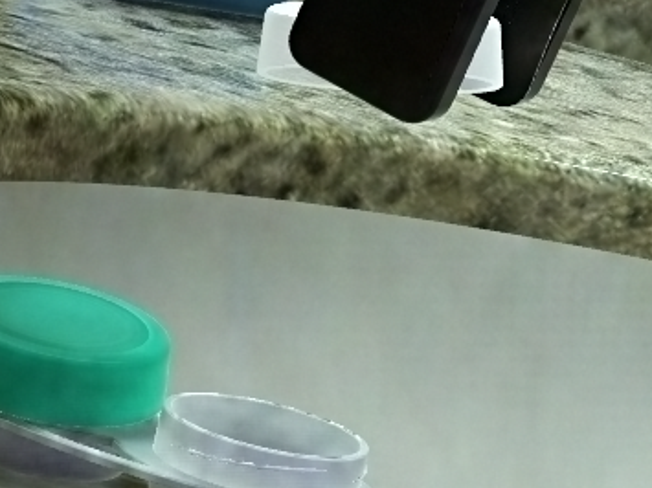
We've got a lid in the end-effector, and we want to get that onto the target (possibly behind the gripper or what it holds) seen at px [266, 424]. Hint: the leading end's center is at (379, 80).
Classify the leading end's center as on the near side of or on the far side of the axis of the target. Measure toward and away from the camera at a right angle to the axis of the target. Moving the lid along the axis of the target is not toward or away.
Far side

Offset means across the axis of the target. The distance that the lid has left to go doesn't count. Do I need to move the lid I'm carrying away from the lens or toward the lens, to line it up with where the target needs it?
I need to move it toward the lens.

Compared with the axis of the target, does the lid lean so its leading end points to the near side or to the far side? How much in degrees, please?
4 degrees to the near side

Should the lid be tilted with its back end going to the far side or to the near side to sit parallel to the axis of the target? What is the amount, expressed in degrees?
4 degrees to the near side
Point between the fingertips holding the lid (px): (410, 86)
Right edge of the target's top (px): (370, 449)
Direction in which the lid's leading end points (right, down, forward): [-0.06, 0.98, 0.17]
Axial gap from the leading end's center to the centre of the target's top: 4.39 cm
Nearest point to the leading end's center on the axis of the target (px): (344, 94)
